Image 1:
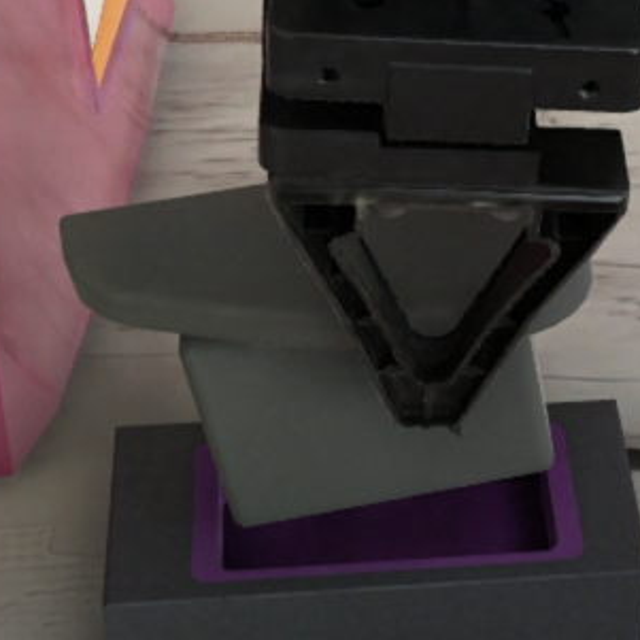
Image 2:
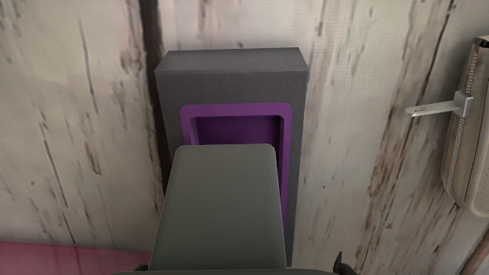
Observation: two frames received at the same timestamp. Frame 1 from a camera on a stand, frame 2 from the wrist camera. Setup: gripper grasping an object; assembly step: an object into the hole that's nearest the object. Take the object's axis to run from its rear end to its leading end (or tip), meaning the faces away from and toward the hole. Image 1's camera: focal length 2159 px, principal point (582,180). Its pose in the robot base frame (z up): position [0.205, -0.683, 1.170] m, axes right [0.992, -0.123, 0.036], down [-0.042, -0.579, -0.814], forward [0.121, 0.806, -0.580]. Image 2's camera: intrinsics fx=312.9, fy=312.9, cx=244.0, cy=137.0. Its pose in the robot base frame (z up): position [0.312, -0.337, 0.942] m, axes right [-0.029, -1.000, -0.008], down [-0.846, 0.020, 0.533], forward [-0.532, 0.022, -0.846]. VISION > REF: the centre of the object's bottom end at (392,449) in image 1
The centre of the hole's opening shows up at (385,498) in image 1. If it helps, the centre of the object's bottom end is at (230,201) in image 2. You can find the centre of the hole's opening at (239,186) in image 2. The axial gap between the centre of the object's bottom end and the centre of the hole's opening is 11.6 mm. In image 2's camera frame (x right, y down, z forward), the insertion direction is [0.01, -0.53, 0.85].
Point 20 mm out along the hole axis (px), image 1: (383,431)
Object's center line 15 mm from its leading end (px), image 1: (379,399)
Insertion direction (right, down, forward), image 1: [-0.04, 0.81, 0.58]
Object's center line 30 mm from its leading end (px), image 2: (227,270)
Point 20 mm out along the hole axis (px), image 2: (238,219)
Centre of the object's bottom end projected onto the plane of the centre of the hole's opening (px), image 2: (231,183)
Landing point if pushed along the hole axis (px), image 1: (393,487)
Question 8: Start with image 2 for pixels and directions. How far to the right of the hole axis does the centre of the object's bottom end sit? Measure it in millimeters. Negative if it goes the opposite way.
-4
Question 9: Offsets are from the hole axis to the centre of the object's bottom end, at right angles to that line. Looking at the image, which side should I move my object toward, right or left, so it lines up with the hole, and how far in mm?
Right, 4 mm
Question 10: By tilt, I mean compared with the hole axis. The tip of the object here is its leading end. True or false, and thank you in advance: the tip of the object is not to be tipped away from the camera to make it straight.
False
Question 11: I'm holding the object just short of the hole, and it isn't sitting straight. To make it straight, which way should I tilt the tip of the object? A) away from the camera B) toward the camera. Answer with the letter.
A
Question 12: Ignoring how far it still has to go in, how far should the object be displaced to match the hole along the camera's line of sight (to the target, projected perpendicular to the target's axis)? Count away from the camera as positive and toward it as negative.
+2 mm
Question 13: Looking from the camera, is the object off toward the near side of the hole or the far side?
Near side
